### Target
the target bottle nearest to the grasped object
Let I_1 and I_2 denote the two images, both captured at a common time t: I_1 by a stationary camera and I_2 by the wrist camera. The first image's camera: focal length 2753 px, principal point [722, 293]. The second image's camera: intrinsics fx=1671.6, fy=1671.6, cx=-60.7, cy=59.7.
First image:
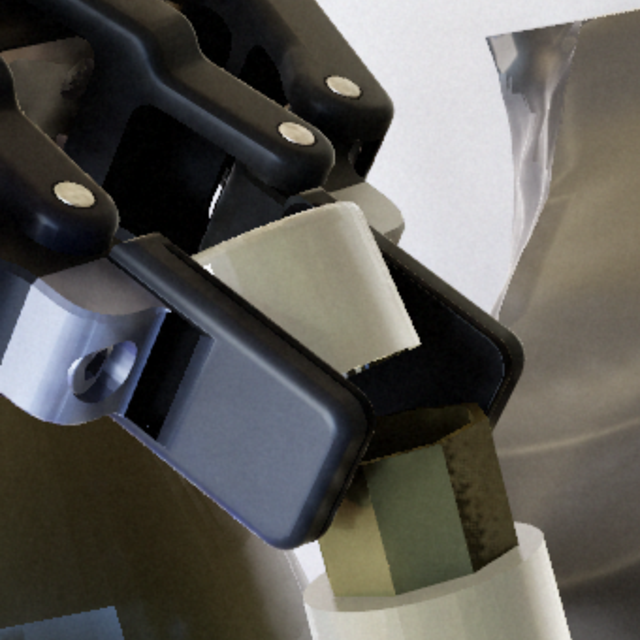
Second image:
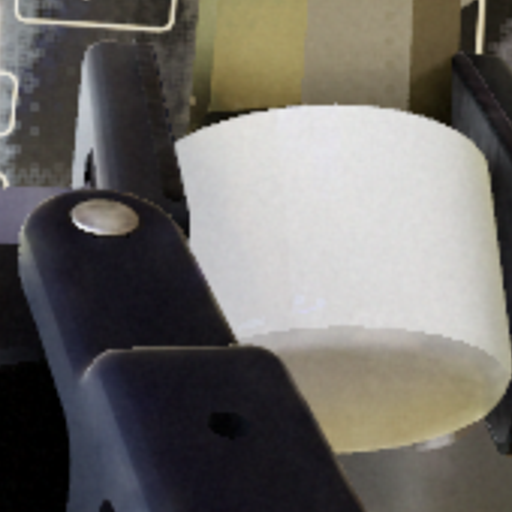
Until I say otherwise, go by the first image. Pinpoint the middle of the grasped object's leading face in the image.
[306, 391]
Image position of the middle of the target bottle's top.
[389, 434]
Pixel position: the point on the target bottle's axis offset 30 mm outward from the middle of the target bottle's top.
[329, 201]
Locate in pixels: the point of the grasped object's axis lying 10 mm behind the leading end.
[274, 317]
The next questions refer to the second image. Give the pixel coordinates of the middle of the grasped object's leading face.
[310, 189]
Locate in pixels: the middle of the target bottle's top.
[318, 141]
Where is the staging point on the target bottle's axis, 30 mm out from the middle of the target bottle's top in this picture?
[298, 457]
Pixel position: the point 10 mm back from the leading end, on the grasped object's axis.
[319, 292]
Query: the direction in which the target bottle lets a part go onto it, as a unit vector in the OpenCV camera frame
[0.13, -0.95, 0.29]
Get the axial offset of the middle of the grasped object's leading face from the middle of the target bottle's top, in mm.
7.1
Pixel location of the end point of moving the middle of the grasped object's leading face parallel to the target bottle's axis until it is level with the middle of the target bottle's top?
[315, 114]
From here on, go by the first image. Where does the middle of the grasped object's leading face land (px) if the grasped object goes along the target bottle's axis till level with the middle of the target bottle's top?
[320, 445]
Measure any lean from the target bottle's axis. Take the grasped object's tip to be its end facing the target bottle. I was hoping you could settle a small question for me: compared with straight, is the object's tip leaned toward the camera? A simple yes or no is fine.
Yes
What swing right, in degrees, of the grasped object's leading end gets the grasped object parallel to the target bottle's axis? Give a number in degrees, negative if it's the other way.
-8
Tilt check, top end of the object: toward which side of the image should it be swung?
Right
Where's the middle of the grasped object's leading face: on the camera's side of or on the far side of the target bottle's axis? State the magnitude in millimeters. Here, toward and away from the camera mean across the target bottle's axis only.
3.9 mm to the far side
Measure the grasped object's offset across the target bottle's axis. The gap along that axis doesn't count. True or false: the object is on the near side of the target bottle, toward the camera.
False
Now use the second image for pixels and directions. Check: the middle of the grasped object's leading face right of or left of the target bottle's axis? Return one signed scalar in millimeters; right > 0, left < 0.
-0.4
